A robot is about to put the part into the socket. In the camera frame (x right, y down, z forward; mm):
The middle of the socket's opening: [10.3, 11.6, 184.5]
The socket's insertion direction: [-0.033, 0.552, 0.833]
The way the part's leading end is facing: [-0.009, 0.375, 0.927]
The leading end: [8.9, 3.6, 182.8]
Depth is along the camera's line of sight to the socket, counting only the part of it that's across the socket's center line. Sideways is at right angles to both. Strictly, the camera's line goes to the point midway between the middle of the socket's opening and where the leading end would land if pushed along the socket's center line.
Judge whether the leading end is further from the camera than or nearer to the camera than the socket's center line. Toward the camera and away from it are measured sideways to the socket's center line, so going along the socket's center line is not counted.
Further
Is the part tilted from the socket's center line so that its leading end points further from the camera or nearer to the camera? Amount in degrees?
Further, 12°
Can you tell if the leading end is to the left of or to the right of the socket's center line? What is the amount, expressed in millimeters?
Left, 2.4 mm
